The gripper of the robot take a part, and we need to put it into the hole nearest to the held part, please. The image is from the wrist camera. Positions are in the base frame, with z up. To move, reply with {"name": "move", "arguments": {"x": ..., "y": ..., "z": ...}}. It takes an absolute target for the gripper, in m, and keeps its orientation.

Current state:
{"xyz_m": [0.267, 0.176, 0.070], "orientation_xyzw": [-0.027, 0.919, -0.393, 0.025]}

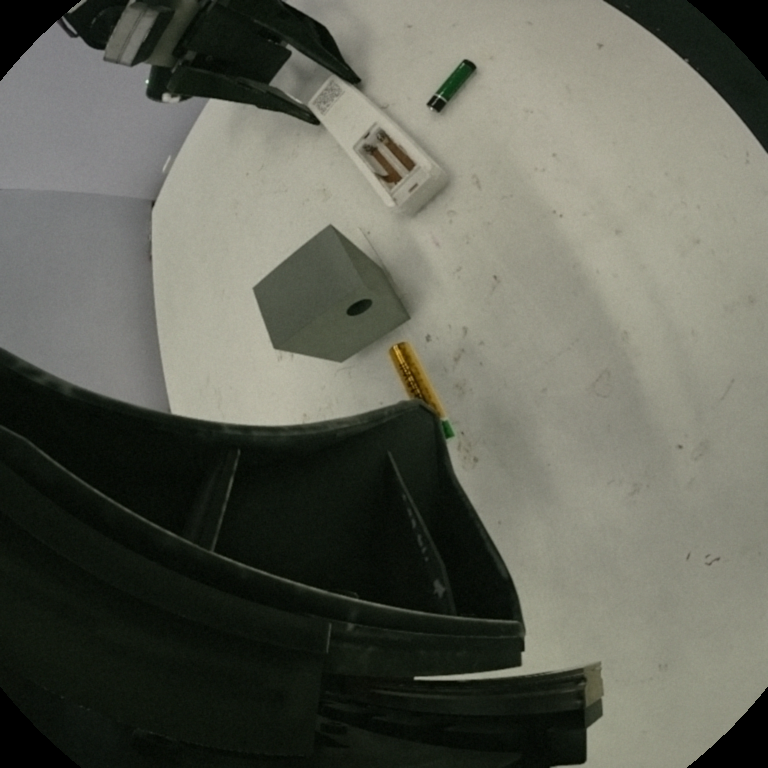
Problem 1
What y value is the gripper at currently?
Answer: 0.176
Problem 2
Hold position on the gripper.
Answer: {"name": "move", "arguments": {"x": 0.267, "y": 0.176, "z": 0.070}}
